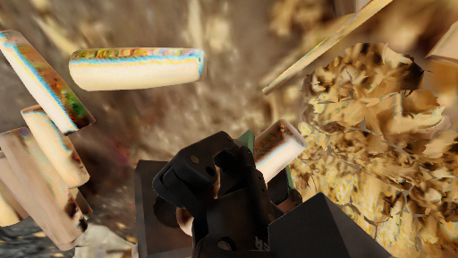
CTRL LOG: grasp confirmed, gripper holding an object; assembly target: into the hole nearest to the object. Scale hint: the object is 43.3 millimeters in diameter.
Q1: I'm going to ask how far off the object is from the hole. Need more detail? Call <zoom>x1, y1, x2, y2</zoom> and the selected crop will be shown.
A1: <zoom>110, 48, 320, 258</zoom>
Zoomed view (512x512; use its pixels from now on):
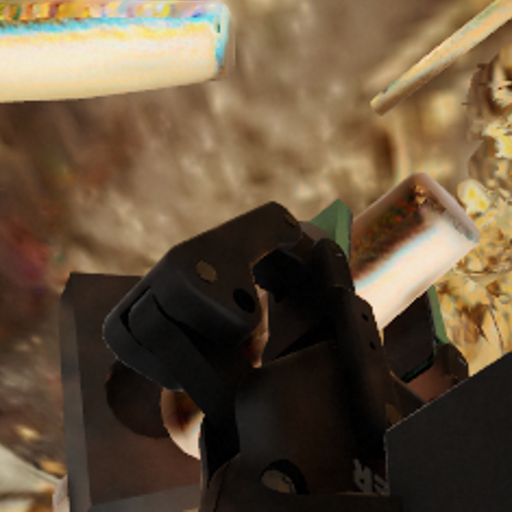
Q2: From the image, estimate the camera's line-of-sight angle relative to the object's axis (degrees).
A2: 46
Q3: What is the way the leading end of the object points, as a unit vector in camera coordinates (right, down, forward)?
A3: [-0.66, 0.66, 0.35]
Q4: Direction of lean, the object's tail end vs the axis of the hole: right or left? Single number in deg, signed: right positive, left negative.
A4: 11
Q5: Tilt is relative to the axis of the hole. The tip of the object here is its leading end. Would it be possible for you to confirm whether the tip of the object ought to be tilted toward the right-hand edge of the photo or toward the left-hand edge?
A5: It ought to be tilted toward the right-hand edge.
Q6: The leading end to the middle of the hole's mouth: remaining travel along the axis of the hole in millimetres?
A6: 11.2 mm
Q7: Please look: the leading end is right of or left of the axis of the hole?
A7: right
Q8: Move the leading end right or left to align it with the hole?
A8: left
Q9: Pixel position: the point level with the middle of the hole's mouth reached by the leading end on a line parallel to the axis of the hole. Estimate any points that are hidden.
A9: (189, 426)
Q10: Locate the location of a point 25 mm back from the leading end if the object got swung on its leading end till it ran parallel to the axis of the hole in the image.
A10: (220, 383)
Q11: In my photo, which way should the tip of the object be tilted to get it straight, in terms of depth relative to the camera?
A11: Away from the camera
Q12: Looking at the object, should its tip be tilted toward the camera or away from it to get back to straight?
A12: away
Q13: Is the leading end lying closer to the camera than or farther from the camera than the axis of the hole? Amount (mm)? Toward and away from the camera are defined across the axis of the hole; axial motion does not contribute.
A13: 6.1 mm closer
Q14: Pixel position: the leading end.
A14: (198, 413)
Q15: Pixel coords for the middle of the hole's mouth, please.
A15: (156, 389)
